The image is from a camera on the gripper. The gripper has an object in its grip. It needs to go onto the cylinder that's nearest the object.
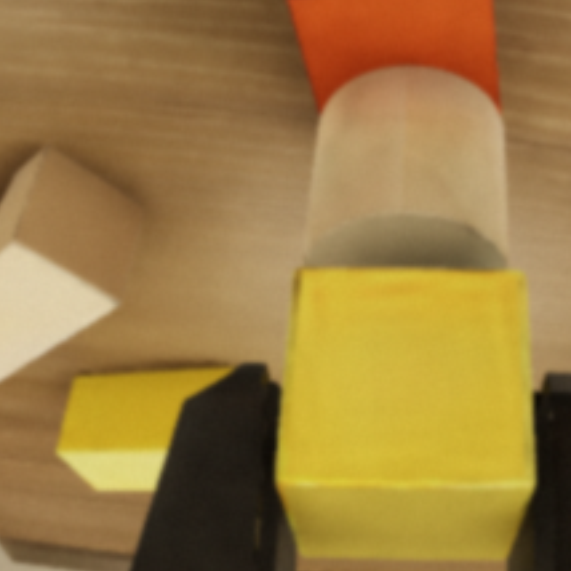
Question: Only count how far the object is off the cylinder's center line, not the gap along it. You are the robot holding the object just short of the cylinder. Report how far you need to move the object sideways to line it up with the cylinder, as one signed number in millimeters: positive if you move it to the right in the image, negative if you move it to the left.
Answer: -1 mm

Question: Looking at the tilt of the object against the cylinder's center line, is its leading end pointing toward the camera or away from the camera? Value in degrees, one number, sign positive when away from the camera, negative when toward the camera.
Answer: -2

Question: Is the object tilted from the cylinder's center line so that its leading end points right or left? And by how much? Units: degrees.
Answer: left, 1°

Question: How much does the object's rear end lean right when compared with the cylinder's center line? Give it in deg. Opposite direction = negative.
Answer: +1
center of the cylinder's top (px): [405, 280]
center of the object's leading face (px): [408, 325]
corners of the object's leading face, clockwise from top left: [291, 263], [527, 267], [504, 376], [311, 373]
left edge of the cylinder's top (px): [300, 277]
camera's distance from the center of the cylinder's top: 12.9 cm
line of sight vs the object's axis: 59°
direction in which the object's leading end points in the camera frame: [0.03, -0.87, 0.49]

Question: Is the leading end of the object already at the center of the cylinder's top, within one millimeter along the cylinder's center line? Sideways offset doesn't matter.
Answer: no
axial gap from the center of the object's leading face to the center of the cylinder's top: 8 mm
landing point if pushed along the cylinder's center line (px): [410, 281]
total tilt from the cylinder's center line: 3°
